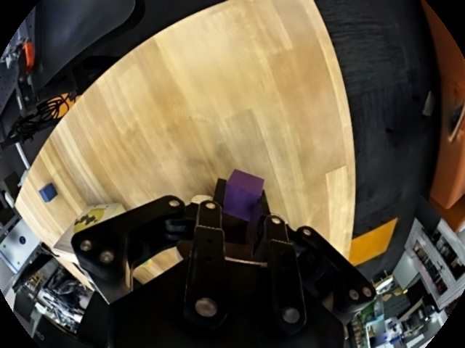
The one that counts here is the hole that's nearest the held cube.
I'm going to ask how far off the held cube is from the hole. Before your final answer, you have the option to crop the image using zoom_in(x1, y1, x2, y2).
zoom_in(190, 180, 290, 280)
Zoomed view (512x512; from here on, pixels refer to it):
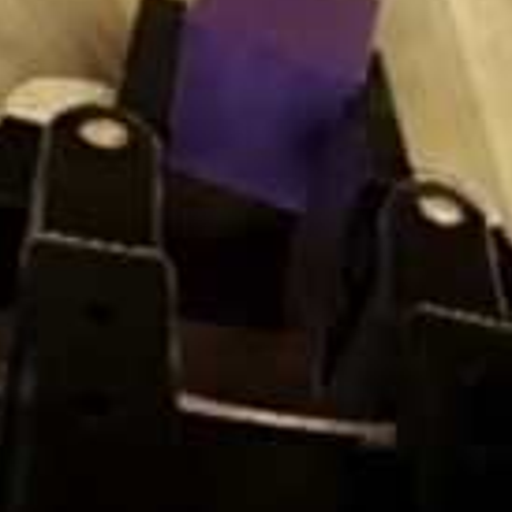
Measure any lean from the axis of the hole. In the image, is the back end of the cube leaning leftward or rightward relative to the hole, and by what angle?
Rightward, 7°
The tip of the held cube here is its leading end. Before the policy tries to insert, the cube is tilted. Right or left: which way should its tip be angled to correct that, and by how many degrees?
Right, 7 degrees
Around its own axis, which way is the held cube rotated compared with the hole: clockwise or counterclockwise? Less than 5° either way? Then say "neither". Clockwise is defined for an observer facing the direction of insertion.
Clockwise
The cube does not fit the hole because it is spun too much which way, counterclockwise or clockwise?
clockwise
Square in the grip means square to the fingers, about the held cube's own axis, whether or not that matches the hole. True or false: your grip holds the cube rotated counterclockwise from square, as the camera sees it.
False
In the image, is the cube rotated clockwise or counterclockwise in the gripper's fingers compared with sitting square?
clockwise
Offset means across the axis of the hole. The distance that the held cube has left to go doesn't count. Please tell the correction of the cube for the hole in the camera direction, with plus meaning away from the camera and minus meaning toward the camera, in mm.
-13.2 mm
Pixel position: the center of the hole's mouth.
(214, 256)
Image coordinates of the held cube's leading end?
(243, 138)
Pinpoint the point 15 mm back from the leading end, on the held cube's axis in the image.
(270, 64)
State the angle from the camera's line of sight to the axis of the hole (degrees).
44
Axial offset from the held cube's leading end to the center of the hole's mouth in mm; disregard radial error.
14.0 mm
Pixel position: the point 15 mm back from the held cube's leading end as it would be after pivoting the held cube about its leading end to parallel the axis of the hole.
(258, 61)
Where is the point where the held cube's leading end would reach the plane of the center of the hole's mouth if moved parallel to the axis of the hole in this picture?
(231, 202)
